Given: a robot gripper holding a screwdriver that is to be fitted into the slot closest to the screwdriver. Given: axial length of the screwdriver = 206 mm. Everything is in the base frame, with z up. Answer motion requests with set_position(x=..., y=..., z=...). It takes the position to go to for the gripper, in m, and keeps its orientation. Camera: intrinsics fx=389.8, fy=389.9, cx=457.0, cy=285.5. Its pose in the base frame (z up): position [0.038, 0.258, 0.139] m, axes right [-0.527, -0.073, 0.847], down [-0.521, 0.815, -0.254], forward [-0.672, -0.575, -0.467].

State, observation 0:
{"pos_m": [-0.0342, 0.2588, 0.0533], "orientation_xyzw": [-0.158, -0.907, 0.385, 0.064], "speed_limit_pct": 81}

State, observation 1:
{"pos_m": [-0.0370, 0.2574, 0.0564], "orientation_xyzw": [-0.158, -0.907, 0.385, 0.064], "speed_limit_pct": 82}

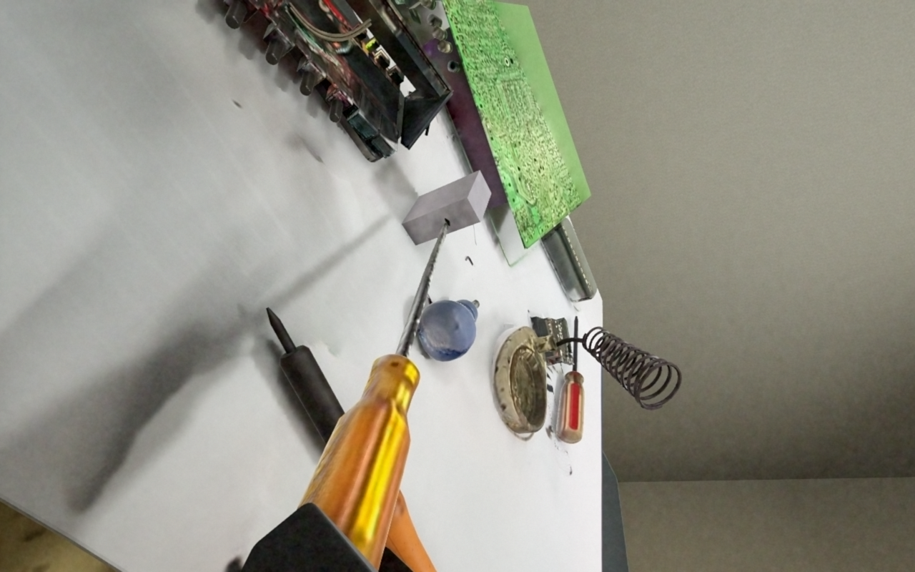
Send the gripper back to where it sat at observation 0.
set_position(x=-0.0342, y=0.2588, z=0.0533)
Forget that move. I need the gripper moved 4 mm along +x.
set_position(x=-0.0330, y=0.2574, z=0.0564)
